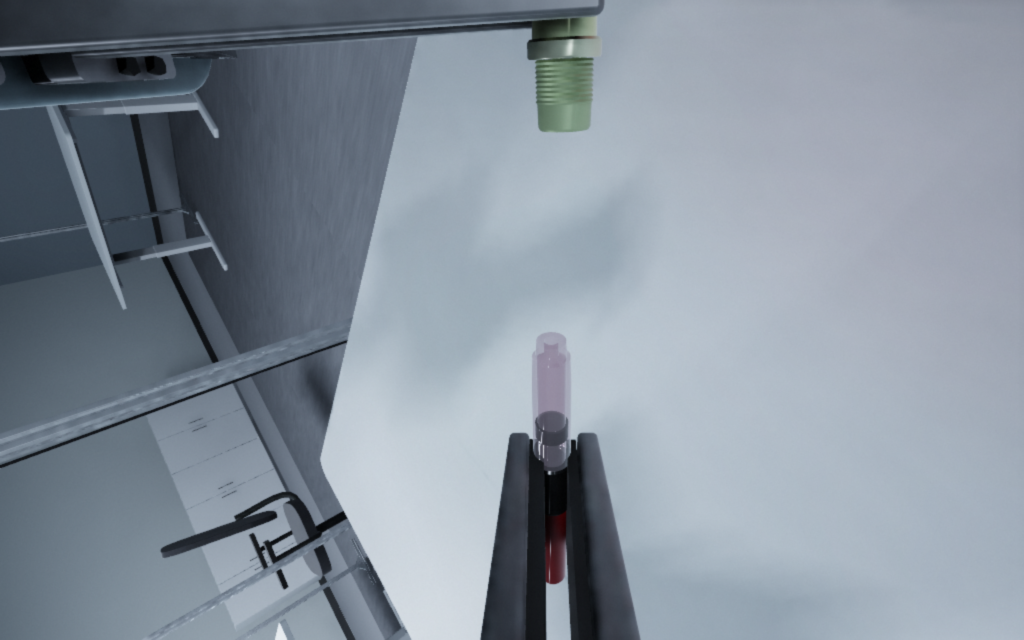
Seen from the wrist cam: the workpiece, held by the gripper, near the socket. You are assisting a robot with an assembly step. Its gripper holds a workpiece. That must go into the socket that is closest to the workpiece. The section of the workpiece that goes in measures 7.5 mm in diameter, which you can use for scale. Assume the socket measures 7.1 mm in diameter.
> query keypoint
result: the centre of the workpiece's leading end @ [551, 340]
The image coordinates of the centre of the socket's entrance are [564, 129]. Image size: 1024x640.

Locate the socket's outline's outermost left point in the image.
[541, 130]
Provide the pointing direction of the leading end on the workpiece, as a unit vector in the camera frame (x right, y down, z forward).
[-0.05, -0.84, -0.53]
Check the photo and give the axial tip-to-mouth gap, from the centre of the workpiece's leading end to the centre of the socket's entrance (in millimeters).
34.9
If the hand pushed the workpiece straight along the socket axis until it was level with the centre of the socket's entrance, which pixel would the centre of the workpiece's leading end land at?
[548, 135]
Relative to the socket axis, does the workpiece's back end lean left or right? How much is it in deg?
0°
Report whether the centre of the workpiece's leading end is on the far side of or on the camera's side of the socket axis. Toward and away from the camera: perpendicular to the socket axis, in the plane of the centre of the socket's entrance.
Camera's side
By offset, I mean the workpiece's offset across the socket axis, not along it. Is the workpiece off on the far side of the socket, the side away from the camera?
No
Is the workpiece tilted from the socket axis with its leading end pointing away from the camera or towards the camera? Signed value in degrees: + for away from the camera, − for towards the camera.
-6
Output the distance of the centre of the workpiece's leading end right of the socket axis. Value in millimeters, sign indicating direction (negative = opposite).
-2.5
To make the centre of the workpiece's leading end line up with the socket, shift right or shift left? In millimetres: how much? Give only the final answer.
2.5 mm right
